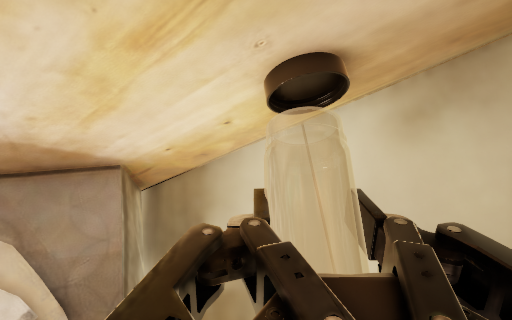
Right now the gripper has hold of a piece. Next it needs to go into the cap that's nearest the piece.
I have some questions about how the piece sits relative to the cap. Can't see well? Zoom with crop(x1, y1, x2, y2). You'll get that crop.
crop(180, 20, 470, 310)
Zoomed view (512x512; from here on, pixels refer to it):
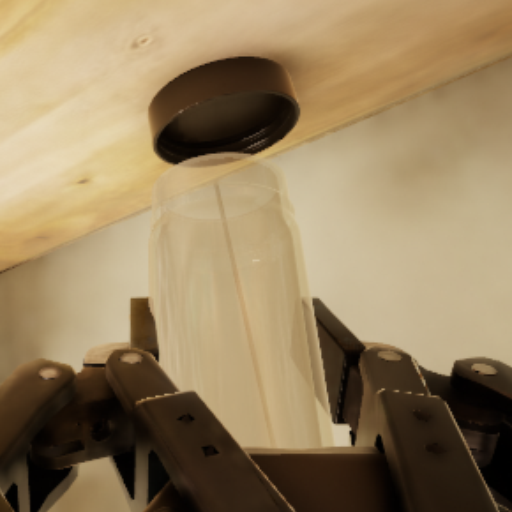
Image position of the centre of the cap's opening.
(225, 134)
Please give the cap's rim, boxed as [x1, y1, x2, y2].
[156, 92, 296, 166]
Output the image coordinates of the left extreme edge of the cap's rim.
(157, 152)
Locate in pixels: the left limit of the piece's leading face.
(153, 201)
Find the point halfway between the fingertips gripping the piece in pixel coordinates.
(220, 322)
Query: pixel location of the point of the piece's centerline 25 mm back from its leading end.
(224, 260)
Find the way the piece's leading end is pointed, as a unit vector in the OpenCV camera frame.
[-0.01, -0.90, 0.43]
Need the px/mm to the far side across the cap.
1.3
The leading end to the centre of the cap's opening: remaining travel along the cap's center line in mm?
20 mm
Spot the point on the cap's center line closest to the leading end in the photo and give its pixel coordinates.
(237, 186)
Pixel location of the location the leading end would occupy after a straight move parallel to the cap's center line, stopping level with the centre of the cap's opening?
(206, 139)
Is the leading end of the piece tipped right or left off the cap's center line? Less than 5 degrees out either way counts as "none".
right
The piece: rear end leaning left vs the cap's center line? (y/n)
yes
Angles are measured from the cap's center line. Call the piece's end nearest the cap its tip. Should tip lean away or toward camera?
toward
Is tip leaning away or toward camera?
away
